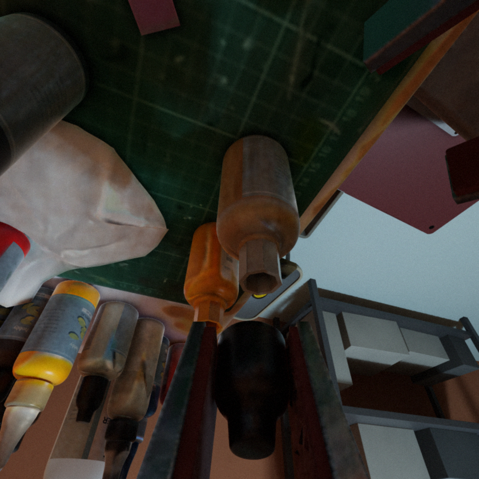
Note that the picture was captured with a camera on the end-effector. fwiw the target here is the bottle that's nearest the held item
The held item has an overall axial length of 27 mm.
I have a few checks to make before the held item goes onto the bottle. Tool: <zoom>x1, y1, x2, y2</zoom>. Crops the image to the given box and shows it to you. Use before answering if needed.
<zoom>170, 209, 440, 479</zoom>
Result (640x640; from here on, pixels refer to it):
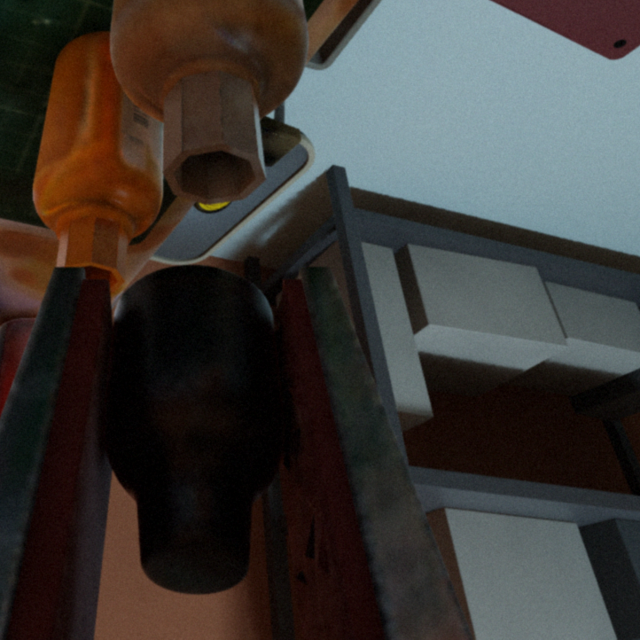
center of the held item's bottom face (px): [193, 319]
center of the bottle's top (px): [214, 176]
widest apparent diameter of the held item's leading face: 158 px
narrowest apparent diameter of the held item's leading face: 107 px
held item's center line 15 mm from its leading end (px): [193, 437]
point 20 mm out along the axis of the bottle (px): [220, 309]
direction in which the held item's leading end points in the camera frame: [0.03, -0.50, 0.86]
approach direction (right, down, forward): [0.01, -0.72, 0.70]
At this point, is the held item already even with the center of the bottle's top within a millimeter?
no
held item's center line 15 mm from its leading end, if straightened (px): [195, 454]
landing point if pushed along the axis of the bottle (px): [190, 177]
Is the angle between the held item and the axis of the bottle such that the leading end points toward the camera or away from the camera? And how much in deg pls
15° away
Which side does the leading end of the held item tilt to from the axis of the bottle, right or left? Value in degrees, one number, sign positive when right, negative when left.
0
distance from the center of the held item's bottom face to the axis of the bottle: 3.5 mm
